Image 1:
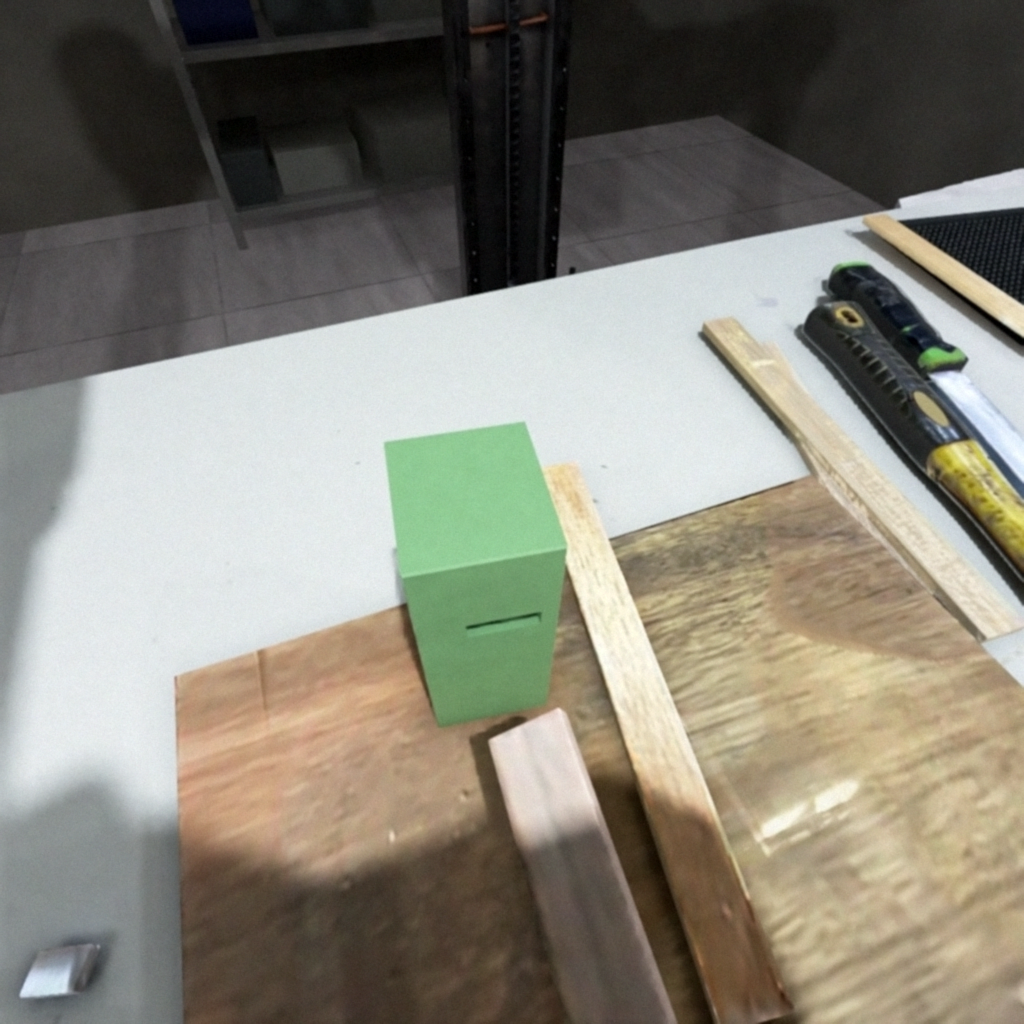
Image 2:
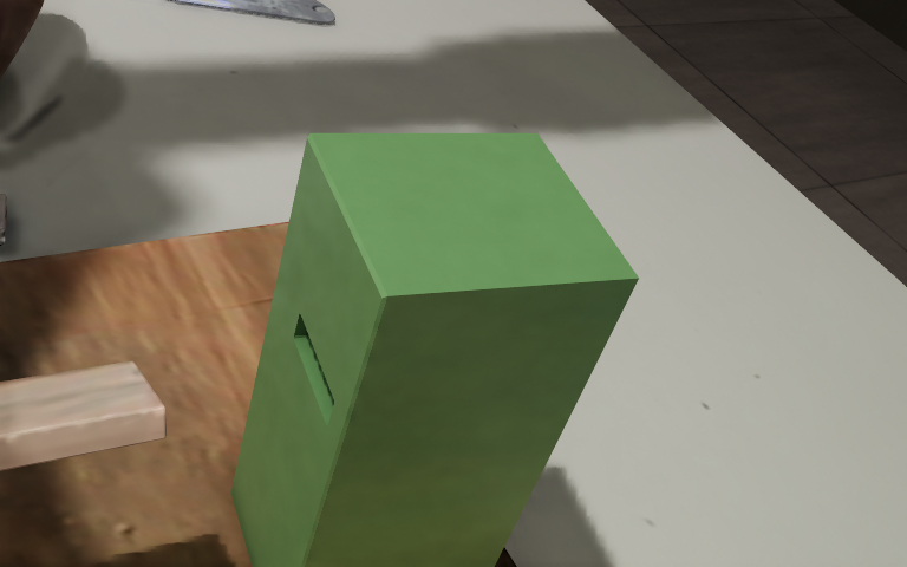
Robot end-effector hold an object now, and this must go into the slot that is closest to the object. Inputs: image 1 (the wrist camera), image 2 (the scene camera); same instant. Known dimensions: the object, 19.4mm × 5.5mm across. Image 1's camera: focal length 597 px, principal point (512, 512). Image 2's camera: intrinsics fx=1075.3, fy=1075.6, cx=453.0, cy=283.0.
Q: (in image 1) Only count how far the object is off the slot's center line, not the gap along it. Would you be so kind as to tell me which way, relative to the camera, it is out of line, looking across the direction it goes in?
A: Away from the camera
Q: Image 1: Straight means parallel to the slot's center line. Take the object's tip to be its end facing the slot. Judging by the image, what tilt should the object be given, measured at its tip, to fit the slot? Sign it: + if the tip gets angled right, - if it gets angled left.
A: 4°
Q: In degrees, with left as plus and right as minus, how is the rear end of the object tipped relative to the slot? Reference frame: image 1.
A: -4°
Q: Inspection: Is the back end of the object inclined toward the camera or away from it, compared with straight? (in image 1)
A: The back end is inclined 2° away from the camera.
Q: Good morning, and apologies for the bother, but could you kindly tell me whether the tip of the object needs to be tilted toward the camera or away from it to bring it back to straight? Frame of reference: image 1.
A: Away
